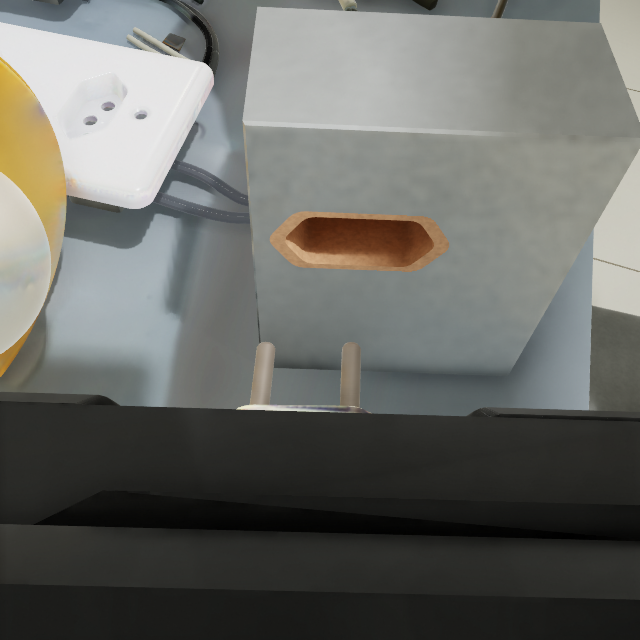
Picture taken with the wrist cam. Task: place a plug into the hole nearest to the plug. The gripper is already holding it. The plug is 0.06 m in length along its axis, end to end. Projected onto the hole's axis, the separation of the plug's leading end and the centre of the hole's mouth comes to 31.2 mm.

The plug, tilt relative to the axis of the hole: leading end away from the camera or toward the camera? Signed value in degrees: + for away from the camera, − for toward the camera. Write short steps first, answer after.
Leading end at (308, 344)
10 mm back along its center line: (306, 382)
If it were straight, that would be at (307, 382)
The difference has a component of 0.1 px away from the camera
At about 2.14 px/mm, that's 0.1 / 2.14 = 0.0 mm
Its rear end leans asin(0.0 / 10) = 0° that way
Answer: 0
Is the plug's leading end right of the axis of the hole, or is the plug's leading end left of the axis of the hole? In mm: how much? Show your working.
Leading end at (308, 344), hole at (359, 243)
Gap along the axis ≈ 31.2 mm
Pushed straight in, it lands at (312, 241)
Its miss has a component of 47.3 px left
Scale that way ≈ 3.87 px/mm
Offset = 47.3 / 3.87 = 12.2 mm
Answer: 12.2 mm left
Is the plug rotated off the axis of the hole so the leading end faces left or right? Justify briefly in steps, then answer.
Leading end at (308, 344)
10 mm back along its center line: (306, 382)
If it were straight, that would be at (307, 382)
The difference has a component of 1.5 px left
At about 4.48 px/mm, that's 1.5 / 4.48 = 0.3 mm
Its rear end leans asin(0.3 / 10) = 2° that way, so its leading end points right
Answer: right
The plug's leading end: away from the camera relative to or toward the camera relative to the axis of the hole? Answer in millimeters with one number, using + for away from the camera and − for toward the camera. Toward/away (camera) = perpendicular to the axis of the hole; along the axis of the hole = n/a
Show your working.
Leading end at (308, 344), hole at (359, 243)
Gap along the axis ≈ 31.2 mm
Pushed straight in, it lands at (312, 241)
Its miss has a component of 1.7 px toward the camera
Scale that way ≈ 2.54 px/mm
Offset = 1.7 / 2.54 = 0.7 mm
Answer: -0.7
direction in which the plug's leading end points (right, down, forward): [0.05, -0.83, 0.55]
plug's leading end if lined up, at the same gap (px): (361, 346)
